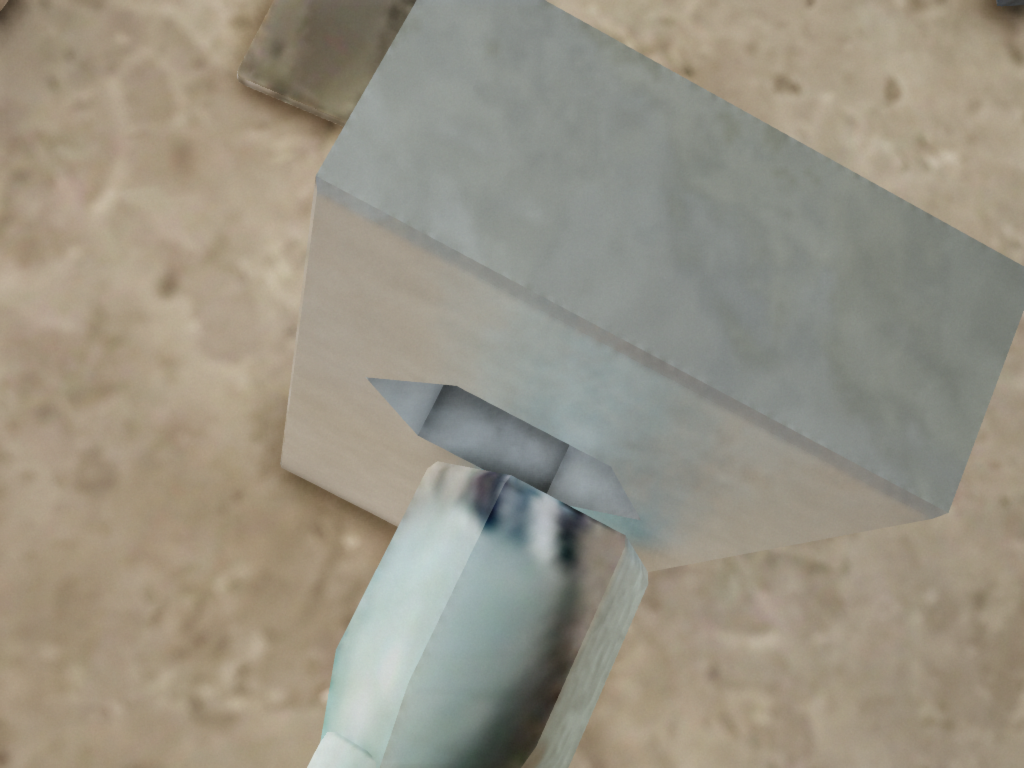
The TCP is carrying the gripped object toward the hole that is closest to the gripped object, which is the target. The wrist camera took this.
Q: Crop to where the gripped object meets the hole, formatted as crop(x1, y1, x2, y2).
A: crop(200, 188, 780, 768)
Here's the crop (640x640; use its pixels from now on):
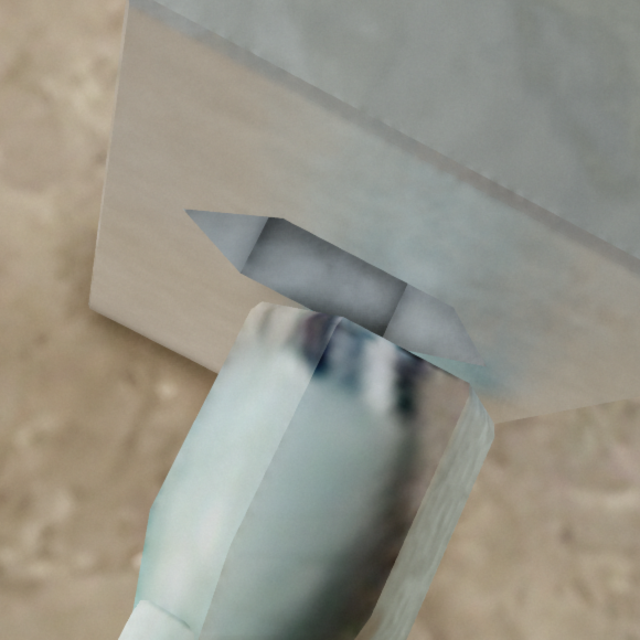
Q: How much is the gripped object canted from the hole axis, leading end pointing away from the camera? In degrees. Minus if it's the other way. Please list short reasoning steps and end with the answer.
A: If it were straight, the gripped object would be seen about 79° from end-on
It's seen about 79° from end-on
Its tail end leans 79 - 79 = 0°
=> 0
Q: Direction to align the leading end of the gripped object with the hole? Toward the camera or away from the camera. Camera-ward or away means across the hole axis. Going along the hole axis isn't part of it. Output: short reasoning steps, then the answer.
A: Leading end at [379, 361], hole at [336, 288]
Gap along the axis ≈ 1.9 mm
Pushed straight in, it lands at [387, 345]
Its miss has a component of 28.5 px away from the camera
Scale that way ≈ 2.24 px/mm
Offset = 28.5 / 2.24 = 12.7 mm
=> toward
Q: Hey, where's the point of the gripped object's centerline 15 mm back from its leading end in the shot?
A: [311, 500]
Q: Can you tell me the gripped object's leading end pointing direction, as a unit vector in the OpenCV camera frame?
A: [0.44, -0.85, 0.28]
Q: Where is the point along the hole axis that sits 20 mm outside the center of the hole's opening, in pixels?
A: [236, 492]
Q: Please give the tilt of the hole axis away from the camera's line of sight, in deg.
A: 77
